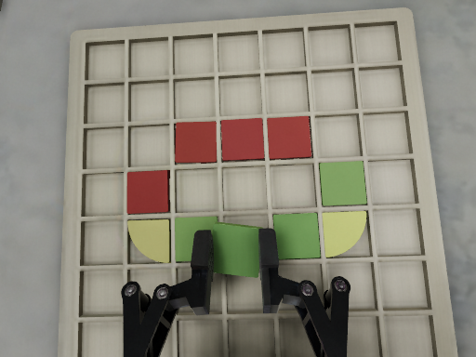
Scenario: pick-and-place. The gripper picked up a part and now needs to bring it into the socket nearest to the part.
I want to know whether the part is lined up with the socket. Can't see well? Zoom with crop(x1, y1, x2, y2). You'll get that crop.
crop(160, 180, 290, 310)
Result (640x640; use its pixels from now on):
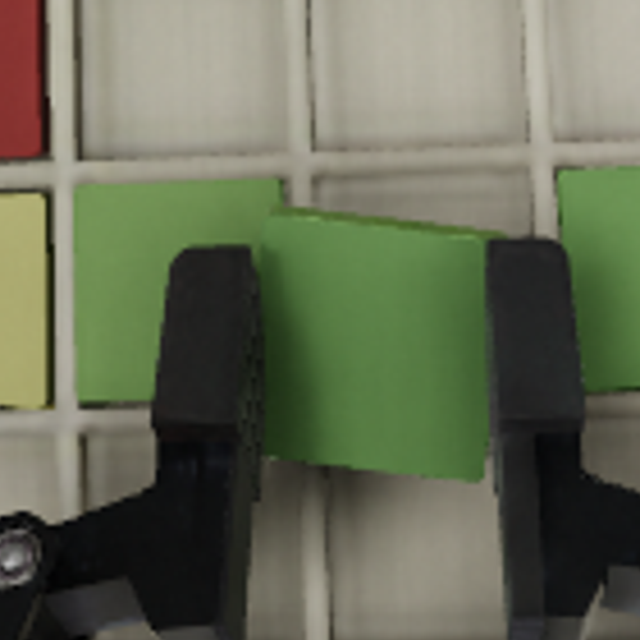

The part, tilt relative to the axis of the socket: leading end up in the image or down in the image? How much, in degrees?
Unclear from this view: probably between 28 degrees up and 6 degrees down. A closer look or another angle would help.

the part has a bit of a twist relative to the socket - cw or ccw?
cw

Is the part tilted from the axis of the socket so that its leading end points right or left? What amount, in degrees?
Hard to tell from this view: somewhere between 14 degrees left and 21 degrees right. I'd look again from closer, or from another side.

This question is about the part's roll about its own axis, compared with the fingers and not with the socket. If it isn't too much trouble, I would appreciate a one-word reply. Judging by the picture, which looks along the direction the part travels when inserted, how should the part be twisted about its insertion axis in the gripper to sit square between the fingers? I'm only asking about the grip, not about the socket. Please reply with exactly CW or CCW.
CCW

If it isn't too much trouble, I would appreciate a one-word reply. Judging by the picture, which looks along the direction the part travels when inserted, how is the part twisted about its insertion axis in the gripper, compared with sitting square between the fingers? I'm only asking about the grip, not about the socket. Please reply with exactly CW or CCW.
CW

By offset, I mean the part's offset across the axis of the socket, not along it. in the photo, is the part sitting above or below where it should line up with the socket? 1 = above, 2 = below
2

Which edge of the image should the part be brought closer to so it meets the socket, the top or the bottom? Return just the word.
top
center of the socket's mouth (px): (426, 284)
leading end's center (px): (375, 336)
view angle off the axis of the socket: 7 degrees
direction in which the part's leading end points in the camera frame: [0.03, -0.09, 1.00]
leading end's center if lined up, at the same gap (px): (424, 304)
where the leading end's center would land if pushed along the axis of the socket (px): (383, 312)
